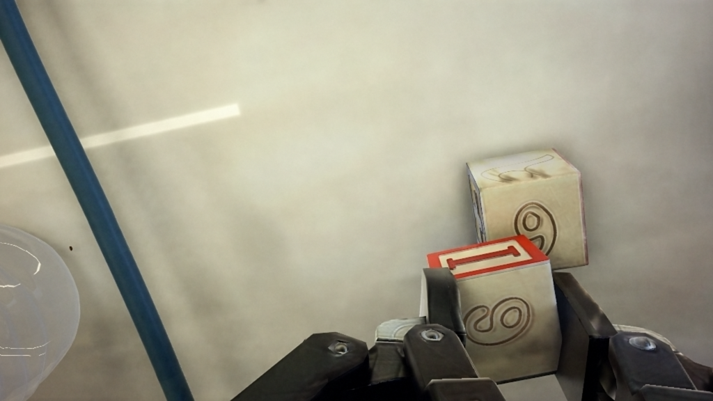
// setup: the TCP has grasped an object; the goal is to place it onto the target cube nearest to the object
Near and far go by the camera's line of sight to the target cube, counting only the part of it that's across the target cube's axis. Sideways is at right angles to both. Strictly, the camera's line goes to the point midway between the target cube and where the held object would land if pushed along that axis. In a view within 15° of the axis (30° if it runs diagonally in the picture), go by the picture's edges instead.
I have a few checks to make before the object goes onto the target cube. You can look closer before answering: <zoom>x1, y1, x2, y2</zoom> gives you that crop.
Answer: <zoom>360, 70, 680, 390</zoom>
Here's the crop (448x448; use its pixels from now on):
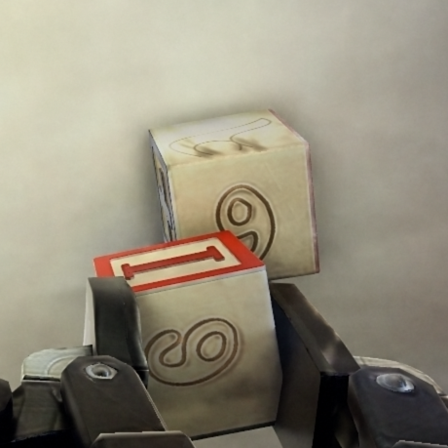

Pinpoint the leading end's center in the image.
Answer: (172, 310)

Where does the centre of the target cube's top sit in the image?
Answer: (244, 221)

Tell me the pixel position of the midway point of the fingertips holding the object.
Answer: (181, 328)

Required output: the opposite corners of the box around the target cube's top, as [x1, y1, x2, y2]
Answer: [165, 141, 321, 295]

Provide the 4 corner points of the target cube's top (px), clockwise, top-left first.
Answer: (165, 165), (311, 141), (321, 275), (182, 295)

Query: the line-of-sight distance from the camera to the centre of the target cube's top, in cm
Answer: 18.5 cm

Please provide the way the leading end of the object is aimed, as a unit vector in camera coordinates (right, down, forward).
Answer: [0.04, -0.16, 0.99]

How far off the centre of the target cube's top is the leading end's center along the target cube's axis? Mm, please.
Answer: 6 mm

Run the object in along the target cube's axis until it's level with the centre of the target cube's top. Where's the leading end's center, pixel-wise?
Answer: (168, 299)

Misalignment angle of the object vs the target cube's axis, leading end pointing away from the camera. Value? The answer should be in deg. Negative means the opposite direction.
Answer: 7

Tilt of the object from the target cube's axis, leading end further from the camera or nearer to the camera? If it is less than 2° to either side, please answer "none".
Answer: Further

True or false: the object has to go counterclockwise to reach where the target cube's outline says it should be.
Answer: False.

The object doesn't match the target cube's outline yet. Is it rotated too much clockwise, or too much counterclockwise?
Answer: It's rotated too much counterclockwise.

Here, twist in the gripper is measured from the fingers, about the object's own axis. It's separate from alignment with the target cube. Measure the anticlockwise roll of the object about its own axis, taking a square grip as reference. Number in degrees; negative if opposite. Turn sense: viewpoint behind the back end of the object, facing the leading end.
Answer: 13

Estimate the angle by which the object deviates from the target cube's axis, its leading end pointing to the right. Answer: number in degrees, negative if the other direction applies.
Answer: -4

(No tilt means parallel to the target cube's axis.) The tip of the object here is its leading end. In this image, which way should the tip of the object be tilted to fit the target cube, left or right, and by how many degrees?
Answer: Right, 4 degrees

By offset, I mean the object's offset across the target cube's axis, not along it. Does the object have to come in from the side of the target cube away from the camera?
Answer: Yes

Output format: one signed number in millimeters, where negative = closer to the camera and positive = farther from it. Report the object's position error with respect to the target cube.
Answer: 9
